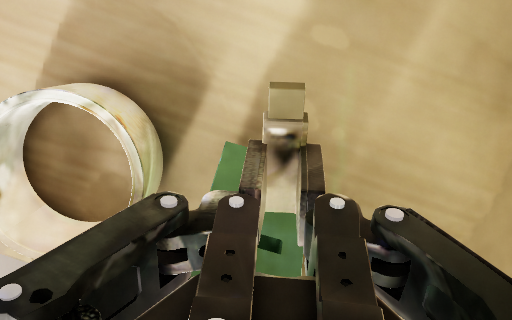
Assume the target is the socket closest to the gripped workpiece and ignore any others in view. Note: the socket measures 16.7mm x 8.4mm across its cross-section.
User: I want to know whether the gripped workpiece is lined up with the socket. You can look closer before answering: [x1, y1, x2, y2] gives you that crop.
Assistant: [200, 50, 420, 270]
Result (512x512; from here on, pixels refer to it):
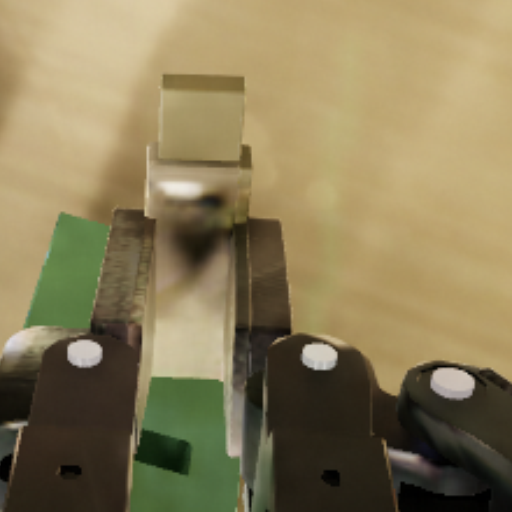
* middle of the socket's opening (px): (147, 447)
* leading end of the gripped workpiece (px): (185, 366)
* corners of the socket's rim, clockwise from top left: (106, 418), (192, 442), (188, 476), (99, 451)
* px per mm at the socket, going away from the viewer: 4.0
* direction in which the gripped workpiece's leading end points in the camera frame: [-0.02, 0.77, 0.64]
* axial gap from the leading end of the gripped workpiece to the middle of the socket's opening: 23.2 mm
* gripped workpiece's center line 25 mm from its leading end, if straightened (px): (228, 255)
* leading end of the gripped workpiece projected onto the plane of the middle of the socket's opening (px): (151, 454)
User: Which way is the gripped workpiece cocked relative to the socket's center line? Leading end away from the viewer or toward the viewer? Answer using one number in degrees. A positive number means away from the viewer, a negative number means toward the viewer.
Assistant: 4
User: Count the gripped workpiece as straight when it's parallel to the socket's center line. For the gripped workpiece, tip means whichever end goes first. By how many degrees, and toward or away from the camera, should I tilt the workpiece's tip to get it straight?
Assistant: 4 degrees, toward the camera.
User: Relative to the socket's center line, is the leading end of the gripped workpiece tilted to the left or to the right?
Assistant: right
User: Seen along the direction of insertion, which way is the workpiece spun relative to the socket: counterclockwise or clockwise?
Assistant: It's spun counterclockwise.
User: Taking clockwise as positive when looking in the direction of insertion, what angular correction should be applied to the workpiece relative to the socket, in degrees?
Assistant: 7°
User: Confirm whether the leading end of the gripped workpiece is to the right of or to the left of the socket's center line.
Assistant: right
